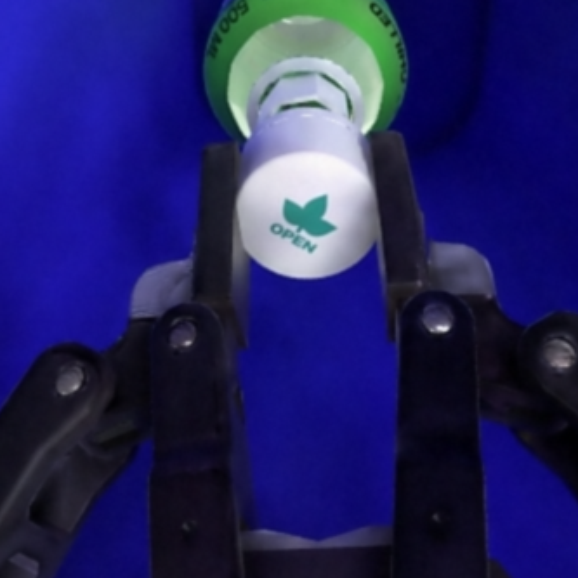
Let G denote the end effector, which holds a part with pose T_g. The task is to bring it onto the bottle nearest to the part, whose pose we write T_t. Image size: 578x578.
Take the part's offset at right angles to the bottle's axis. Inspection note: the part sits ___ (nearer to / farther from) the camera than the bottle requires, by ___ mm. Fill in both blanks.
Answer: Nearer to, 1.9 mm
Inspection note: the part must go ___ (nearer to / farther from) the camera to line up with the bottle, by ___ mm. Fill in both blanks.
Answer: Farther from, 1.9 mm
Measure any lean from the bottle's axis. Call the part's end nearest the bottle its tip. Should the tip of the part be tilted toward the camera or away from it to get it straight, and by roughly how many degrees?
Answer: Away from the camera, 4°
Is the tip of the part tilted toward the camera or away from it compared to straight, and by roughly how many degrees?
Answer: Toward the camera, 4°
